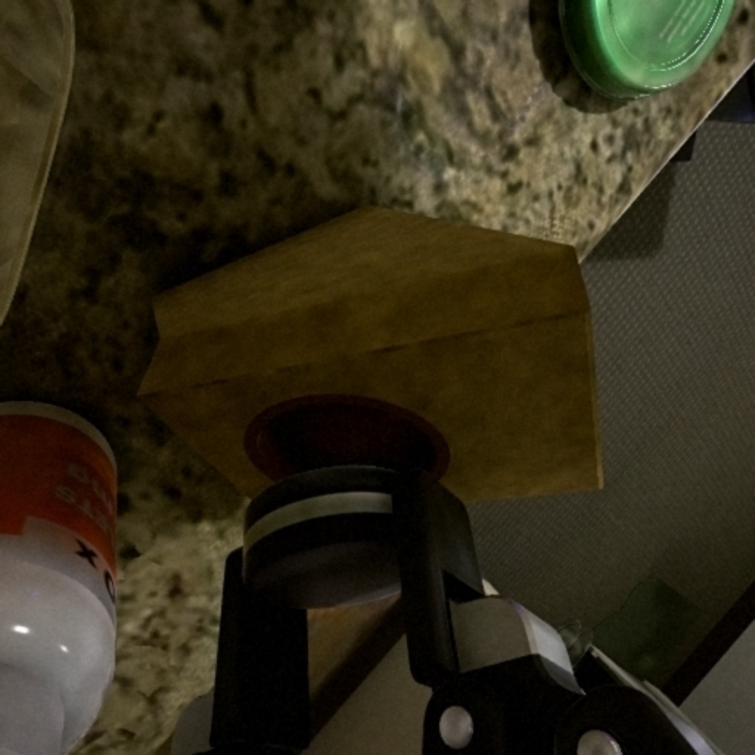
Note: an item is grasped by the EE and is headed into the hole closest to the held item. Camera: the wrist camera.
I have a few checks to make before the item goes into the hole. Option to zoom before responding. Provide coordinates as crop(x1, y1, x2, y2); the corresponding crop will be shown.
crop(160, 240, 510, 590)
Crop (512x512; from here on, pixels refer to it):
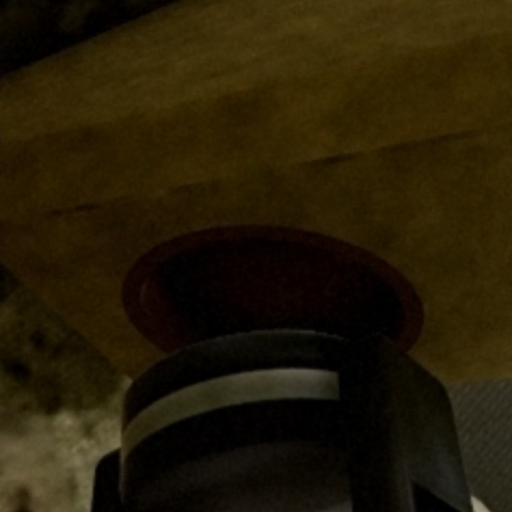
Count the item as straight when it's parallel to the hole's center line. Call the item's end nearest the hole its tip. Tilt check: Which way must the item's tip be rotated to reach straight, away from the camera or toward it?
The tip must be rotated 2° toward the camera.
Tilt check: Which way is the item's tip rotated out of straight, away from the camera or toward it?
The tip is rotated 2° away from the camera.
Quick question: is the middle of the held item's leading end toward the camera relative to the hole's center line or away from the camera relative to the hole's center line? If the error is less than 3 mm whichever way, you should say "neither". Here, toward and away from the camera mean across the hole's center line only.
neither
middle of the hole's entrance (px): (272, 317)
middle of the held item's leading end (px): (257, 397)
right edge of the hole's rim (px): (402, 331)
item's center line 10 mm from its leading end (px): (263, 461)
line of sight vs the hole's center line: 59°
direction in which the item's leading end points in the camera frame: [-0.14, -0.76, 0.63]
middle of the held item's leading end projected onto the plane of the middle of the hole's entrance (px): (266, 323)
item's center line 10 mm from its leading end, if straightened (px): (249, 461)
